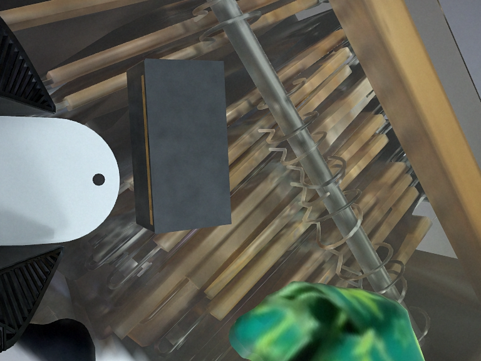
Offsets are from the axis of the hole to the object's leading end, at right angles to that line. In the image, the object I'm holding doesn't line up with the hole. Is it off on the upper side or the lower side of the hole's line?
lower
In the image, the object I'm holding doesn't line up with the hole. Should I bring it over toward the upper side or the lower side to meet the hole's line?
upper
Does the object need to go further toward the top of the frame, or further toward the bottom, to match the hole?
Further toward the top
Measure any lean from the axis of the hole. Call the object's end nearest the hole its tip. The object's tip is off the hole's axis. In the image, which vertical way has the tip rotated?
Down
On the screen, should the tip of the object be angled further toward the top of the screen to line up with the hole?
Yes
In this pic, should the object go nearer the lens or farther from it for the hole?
Nearer
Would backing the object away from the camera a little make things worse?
Yes
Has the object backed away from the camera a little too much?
Yes
